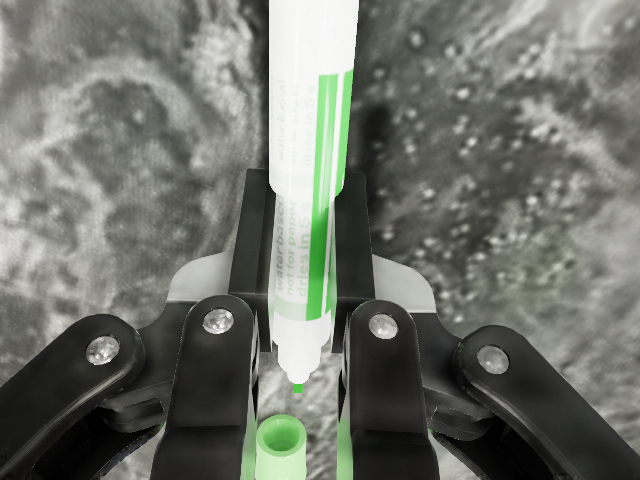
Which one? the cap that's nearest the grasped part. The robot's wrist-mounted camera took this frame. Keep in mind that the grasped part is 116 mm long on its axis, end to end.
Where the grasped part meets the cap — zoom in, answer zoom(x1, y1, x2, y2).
zoom(150, 230, 400, 480)
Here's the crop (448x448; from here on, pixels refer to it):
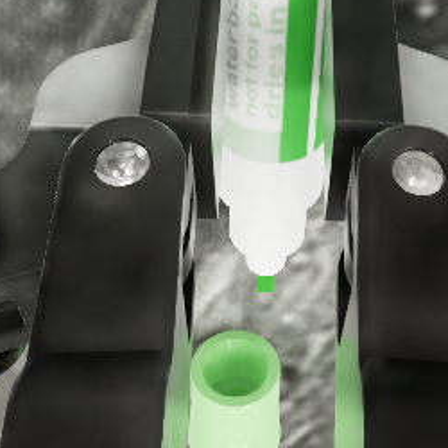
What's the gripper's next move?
Shift the grasped part 5 mm left and 5 mm to the far side. Then push it straight in.
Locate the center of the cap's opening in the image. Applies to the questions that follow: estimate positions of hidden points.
[235, 366]
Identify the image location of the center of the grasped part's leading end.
[264, 285]
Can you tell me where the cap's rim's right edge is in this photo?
[269, 367]
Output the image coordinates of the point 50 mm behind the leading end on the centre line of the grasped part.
[274, 43]
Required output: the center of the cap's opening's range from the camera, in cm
18.6 cm
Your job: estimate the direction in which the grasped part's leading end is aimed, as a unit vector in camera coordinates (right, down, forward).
[-0.05, 0.84, 0.54]
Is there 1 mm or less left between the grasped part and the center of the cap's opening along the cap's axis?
No
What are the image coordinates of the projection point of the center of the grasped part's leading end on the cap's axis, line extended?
[237, 263]
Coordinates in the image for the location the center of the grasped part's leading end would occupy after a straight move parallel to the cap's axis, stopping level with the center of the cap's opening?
[260, 389]
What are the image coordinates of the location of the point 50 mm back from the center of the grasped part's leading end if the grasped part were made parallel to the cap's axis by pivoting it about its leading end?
[274, 43]
